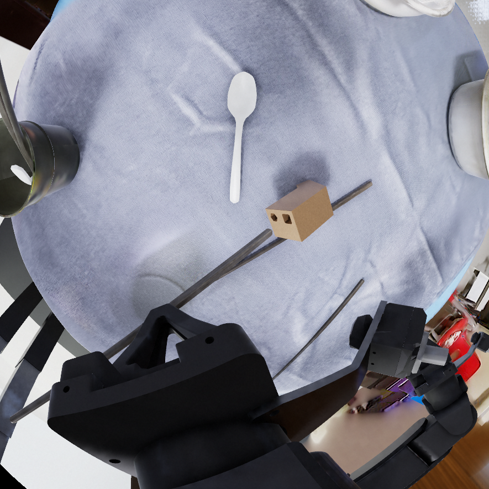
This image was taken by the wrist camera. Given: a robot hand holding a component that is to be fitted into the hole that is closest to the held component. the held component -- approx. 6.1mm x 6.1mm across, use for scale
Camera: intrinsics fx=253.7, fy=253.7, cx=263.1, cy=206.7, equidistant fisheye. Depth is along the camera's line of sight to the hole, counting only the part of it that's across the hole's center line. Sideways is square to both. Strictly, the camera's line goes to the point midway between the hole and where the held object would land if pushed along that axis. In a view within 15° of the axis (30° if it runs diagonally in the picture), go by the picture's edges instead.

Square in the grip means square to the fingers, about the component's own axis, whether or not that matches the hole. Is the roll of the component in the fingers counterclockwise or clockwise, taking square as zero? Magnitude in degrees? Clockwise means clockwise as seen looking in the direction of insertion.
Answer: Hard to tell from this view: probably between 43.0 degrees clockwise and 22.0 degrees counterclockwise. I'd look again from closer, or from another side.
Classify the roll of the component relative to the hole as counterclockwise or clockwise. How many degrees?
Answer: Unclear from this view: probably between 71.0 degrees clockwise and 6.0 degrees clockwise. A closer look or another angle would help.
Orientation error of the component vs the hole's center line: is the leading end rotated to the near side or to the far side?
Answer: far side
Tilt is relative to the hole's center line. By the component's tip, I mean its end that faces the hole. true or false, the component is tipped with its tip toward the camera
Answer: false
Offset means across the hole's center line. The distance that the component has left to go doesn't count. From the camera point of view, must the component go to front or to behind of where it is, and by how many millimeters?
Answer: To behind, 7 mm
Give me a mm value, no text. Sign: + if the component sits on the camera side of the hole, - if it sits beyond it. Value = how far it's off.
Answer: 7
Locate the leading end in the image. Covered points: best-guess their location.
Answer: (270, 231)
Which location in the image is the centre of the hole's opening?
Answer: (286, 219)
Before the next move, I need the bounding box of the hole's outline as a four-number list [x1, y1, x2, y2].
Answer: [281, 213, 292, 224]
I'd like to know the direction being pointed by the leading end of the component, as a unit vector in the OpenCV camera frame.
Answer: [0.59, -0.40, 0.70]
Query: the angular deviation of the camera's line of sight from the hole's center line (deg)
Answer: 55.1 degrees
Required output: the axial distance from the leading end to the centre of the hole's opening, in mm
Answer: 27 mm
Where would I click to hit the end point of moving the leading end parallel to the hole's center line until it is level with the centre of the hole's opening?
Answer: (290, 216)
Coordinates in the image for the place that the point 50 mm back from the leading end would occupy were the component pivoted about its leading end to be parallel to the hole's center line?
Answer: (226, 261)
